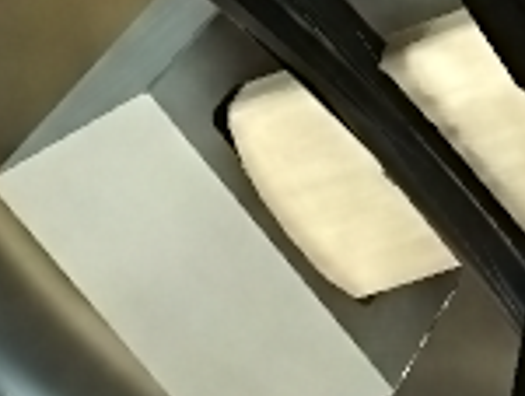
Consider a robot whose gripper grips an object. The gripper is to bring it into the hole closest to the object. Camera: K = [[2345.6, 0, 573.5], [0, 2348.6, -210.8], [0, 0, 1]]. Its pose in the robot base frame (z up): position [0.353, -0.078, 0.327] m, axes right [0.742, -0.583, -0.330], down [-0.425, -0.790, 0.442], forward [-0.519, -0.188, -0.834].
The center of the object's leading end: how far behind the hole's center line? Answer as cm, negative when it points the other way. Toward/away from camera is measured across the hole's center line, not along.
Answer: -0.5
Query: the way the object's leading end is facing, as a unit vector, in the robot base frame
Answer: [-0.99, 0.10, 0.02]
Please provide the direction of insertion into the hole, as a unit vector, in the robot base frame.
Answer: [-1.00, -0.01, 0.00]
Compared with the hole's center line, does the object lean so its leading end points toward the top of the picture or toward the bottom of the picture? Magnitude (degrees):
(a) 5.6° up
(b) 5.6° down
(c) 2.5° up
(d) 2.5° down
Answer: a
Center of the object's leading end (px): (278, 199)
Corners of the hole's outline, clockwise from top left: (239, 78), (393, 268), (365, 312), (206, 118)
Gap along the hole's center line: 0.1 cm
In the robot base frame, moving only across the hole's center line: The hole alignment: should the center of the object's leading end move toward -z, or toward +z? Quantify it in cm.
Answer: -z, 0.4 cm
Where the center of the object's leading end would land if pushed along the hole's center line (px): (274, 201)
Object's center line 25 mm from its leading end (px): (452, 136)
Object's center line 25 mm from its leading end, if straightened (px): (436, 118)
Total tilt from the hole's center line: 6.4°
